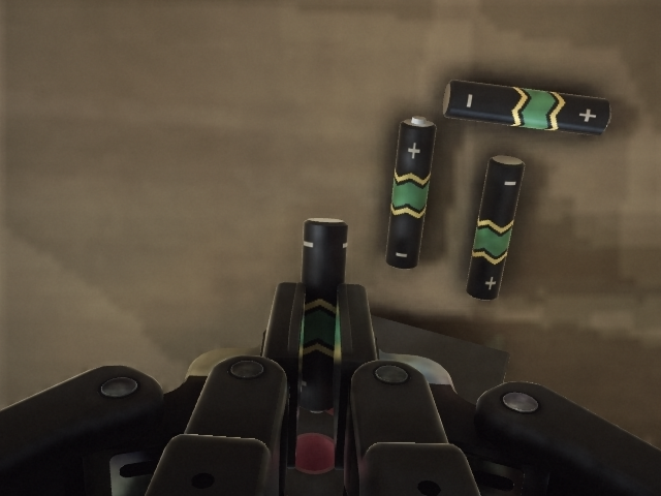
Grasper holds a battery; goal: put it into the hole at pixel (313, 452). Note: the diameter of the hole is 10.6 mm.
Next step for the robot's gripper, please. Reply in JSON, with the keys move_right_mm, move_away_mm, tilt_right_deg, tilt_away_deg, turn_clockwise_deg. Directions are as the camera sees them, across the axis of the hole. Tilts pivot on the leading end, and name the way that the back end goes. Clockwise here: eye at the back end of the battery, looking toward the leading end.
{"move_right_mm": 0.1, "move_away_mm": -7.2, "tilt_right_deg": 1, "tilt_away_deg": -17, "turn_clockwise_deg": 0}

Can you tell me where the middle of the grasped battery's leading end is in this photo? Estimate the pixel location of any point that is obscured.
x=316, y=409

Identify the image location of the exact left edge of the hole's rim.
x=289, y=450

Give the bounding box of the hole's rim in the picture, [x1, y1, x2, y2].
[289, 435, 337, 470]

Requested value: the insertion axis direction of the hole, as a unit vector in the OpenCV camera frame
[-0.07, 0.90, 0.44]

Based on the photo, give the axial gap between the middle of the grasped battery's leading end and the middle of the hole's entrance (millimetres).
5.9

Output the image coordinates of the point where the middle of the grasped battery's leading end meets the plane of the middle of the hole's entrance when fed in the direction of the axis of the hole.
x=314, y=429

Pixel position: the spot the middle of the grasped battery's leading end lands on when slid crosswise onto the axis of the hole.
x=315, y=432
